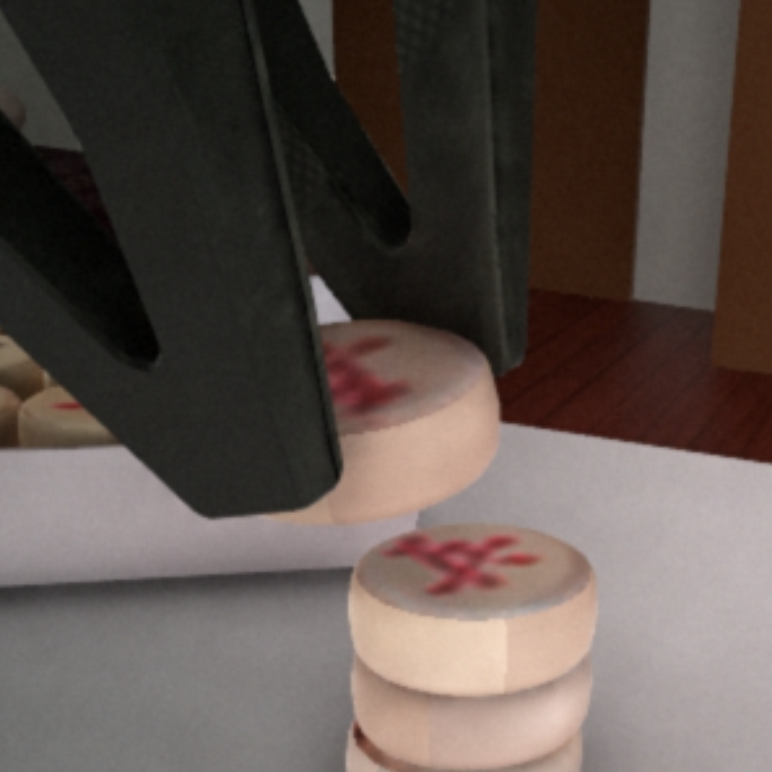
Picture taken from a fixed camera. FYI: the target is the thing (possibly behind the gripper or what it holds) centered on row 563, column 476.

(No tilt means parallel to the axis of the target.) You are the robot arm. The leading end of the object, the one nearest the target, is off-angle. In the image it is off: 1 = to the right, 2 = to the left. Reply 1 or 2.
1
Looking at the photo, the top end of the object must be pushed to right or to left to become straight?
right
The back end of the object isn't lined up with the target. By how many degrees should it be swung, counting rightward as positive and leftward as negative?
+8°
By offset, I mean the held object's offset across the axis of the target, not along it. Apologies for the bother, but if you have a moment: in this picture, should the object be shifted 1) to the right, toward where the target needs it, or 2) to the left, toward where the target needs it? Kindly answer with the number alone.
1
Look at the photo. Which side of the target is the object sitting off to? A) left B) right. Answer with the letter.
A
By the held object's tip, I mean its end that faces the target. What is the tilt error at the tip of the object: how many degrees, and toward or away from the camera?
8° away from the camera
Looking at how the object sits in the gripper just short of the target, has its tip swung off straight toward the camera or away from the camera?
Its tip has swung 8° away from the camera.
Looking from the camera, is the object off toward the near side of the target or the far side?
Near side
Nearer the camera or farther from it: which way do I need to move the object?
Farther from it.
